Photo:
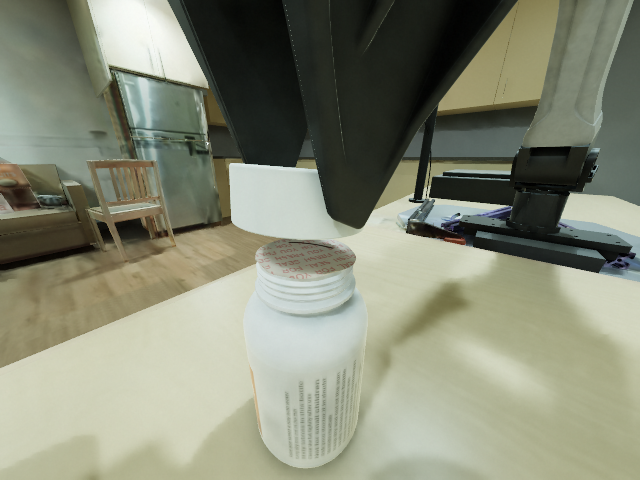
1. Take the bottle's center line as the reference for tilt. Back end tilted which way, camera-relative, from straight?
Away from the camera.
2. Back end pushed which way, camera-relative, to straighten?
Toward the camera.
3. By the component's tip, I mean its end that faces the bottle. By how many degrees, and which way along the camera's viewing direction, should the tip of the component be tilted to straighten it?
2.2° away from the camera
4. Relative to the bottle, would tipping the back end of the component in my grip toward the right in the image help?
No
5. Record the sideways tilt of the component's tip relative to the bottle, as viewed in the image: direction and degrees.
Left, 4.2°
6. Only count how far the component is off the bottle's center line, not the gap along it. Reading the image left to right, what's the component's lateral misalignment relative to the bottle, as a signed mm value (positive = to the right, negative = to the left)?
-1.4 mm
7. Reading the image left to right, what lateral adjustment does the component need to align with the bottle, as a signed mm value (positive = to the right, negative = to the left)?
+1.4 mm
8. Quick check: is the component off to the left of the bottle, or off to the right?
It's off to the left.
